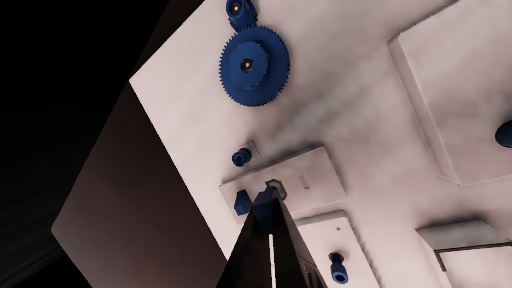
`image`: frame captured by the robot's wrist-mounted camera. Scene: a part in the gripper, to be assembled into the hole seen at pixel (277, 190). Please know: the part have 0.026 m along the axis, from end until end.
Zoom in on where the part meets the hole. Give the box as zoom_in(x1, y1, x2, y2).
zoom_in(240, 140, 340, 240)
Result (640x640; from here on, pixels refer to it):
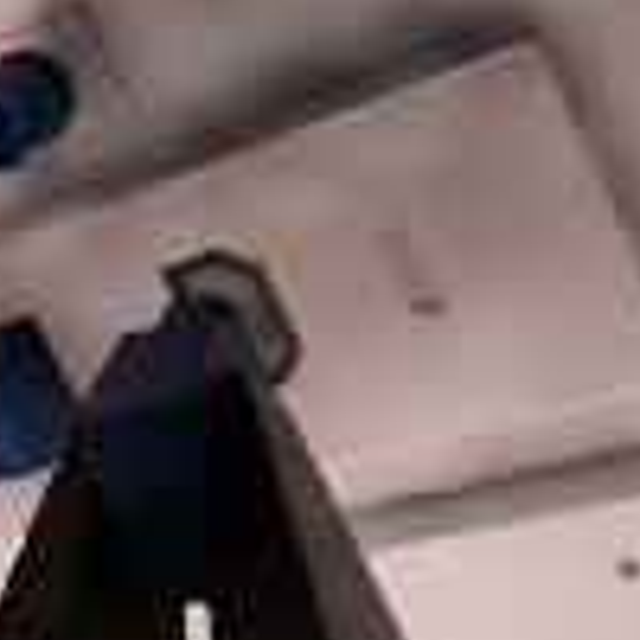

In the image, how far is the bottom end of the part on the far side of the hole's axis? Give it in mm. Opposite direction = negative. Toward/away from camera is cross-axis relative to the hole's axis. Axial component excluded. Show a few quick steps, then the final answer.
Leading end at (224,356), hole at (236,322)
Gap along the axis ≈ 28.4 mm
Pushed straight in, it lands at (260,252)
Its miss has a component of 74.4 px nearer to the camera
Scale that way ≈ 5.99 px/mm
Offset = 74.4 / 5.99 = 12.4 mm
Final answer: -12.4

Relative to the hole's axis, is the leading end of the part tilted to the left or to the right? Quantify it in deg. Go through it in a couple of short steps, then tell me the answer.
Leading end at (224,356)
20 mm back along its center line: (183,465)
If it were straight, that would be at (187,463)
The difference has a component of 3.1 px to the left
At about 10.29 px/mm, that's 3.1 / 10.29 = 0.3 mm
Its rear end leans asin(0.3 / 20) = 1° that way, so its leading end points to the right
Final answer: 1° right
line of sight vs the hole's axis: 31°
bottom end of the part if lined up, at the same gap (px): (196,439)
